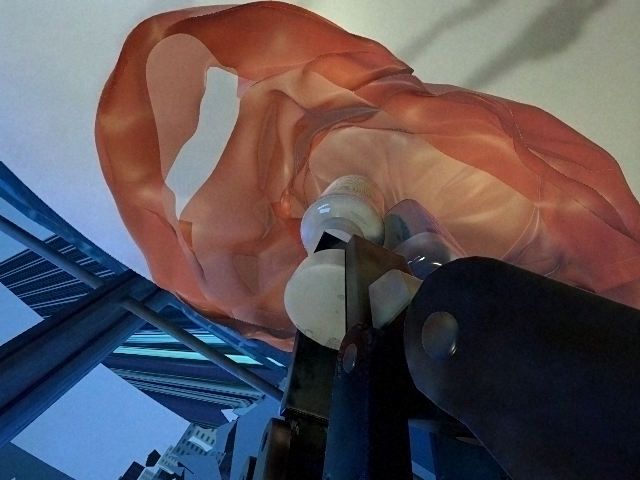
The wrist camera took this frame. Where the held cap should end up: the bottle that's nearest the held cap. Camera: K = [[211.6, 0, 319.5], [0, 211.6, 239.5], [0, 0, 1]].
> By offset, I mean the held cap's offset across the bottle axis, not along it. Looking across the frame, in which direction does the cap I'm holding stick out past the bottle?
To the right.
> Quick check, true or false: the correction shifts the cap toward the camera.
False
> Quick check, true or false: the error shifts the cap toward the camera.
True
